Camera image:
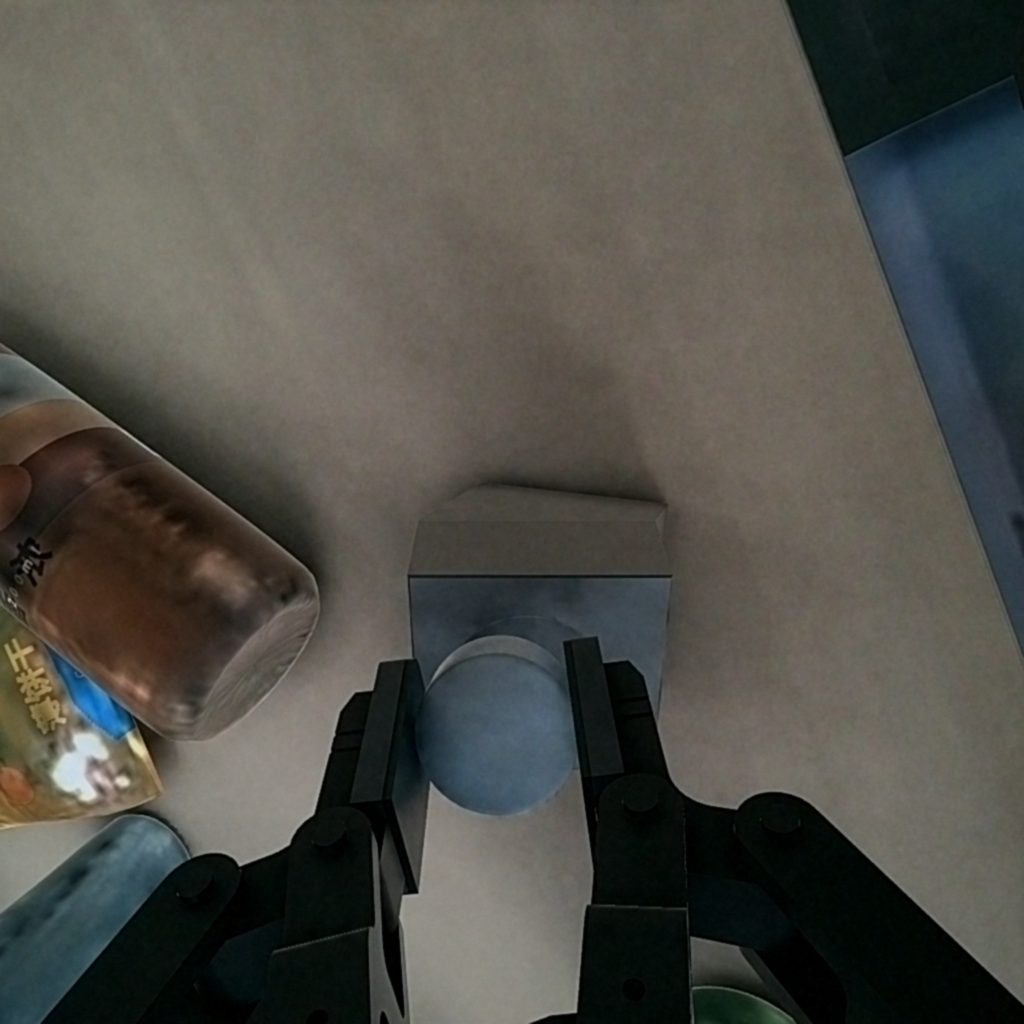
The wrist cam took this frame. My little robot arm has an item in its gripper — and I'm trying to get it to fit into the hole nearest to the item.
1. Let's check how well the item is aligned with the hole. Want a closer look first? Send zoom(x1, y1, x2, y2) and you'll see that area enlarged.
zoom(320, 430, 710, 820)
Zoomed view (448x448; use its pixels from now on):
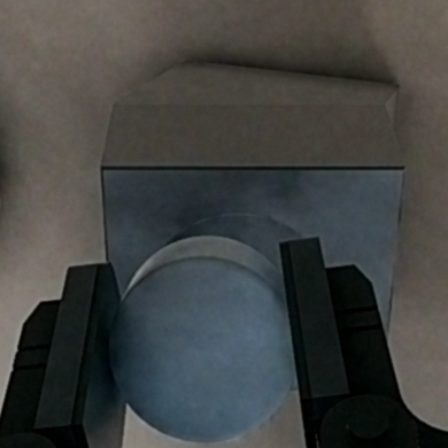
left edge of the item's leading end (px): [122, 319]
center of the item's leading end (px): [208, 319]
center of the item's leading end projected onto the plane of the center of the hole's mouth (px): [209, 244]
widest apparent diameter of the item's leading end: 173 px
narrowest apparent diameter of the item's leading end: 168 px
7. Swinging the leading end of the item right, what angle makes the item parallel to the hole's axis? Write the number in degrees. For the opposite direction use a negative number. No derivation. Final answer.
-2
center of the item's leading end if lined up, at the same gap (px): [239, 362]
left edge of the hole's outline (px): [151, 285]
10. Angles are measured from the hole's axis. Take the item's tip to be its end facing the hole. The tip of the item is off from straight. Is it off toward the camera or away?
away
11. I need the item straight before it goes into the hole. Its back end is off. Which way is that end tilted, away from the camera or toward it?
Toward the camera.
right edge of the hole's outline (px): [322, 283]
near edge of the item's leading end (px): [209, 234]
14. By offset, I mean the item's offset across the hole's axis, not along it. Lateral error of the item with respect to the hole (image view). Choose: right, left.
Left
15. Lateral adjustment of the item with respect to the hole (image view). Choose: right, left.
Right
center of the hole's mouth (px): [237, 284]
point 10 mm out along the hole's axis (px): [238, 318]
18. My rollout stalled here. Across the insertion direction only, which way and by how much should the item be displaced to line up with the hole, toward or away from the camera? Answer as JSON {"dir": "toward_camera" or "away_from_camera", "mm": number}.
{"dir": "away_from_camera", "mm": 9.6}
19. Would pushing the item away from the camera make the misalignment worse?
No
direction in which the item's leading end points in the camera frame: [0.04, -0.06, 1.00]
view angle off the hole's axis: 38°
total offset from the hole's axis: 10.9 mm
